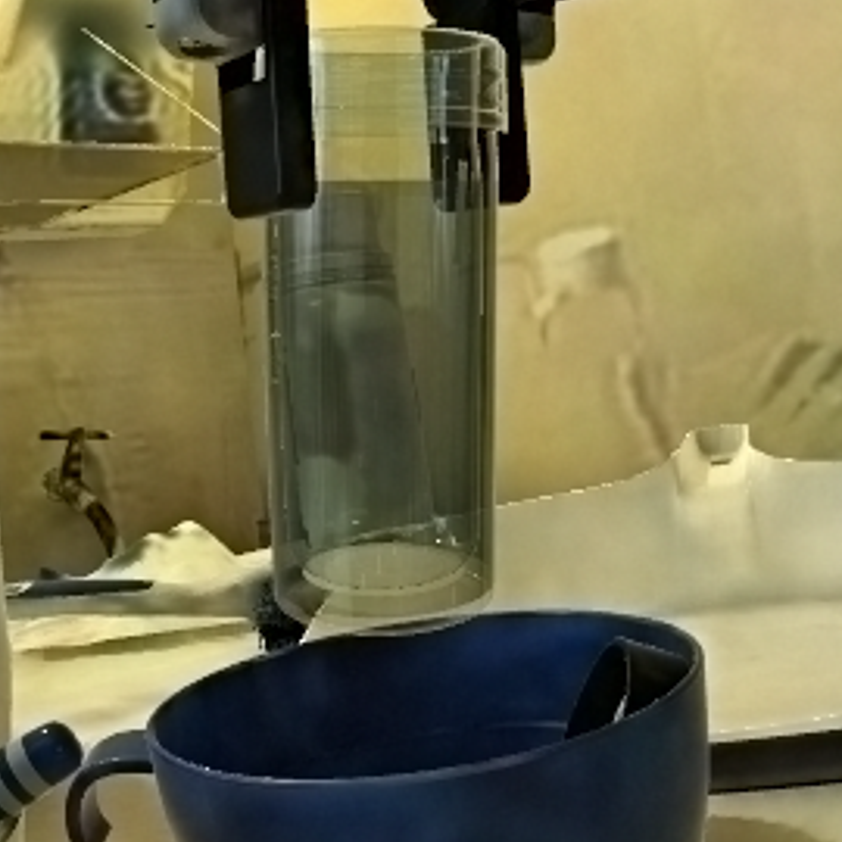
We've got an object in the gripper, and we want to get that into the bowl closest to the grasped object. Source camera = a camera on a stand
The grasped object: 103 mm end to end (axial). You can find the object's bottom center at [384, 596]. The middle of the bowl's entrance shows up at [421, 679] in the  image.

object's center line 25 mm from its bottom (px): [381, 470]
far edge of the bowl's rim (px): [410, 622]
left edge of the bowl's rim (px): [154, 714]
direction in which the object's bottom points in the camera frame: [-0.01, 0.98, 0.22]
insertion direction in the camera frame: [0.13, 0.99, 0.07]
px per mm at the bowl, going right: 5.3
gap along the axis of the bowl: 15.9 mm
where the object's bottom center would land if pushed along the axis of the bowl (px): [396, 675]
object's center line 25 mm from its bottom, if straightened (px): [366, 468]
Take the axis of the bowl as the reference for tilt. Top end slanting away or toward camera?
toward
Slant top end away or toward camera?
away
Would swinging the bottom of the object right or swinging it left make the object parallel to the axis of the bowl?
right
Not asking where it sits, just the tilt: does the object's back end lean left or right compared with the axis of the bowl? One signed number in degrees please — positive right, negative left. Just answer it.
7
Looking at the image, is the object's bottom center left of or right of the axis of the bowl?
left
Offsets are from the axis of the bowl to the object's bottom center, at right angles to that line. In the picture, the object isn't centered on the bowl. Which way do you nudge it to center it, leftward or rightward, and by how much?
Rightward, 4.6 mm
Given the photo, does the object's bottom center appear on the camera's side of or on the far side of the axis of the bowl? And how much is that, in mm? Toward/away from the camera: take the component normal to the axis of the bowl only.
Unclear from this view: somewhere between 2.0 mm to the far side and 12.0 mm to the far side. I'd look again from closer, or from another side.
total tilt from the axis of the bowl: 12°
